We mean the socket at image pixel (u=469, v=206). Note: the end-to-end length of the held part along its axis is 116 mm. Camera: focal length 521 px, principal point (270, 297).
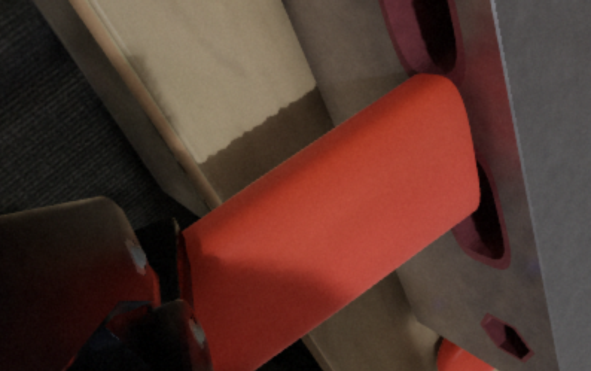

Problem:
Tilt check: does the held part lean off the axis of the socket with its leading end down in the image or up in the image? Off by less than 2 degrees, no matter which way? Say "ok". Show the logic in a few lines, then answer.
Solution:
Leading end at (446, 146)
50 mm back along its center line: (296, 250)
If it were straight, that would be at (305, 263)
The difference has a component of 15.2 px up in the image
At about 3.99 px/mm, that's 15.2 / 3.99 = 3.8 mm
Its rear end leans asin(3.8 / 50) = 4° that way, so its leading end points down in the image
=> Down
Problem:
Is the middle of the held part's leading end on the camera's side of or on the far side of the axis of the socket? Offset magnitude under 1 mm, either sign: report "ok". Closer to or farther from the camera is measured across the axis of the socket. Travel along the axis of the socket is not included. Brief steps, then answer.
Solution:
Leading end at (446, 146), socket at (469, 206)
Gap along the axis ≈ 4.4 mm
Pushed straight in, it lands at (458, 136)
Its miss has a component of 37.8 px towards the camera
Scale that way ≈ 2.06 px/mm
Offset = 37.8 / 2.06 = 18.3 mm
=> Camera's side
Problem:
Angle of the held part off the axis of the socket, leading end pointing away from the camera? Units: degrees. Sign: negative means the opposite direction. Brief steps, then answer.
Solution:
If it were straight, the held part would be seen about 57° from end-on
It's seen about 57° from end-on
Its rear end leans 57 - 57 = 0°
=> 0
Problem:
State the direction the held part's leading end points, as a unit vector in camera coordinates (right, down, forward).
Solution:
[0.81, -0.57, 0.16]
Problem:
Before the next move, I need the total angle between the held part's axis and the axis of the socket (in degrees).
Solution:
5 degrees
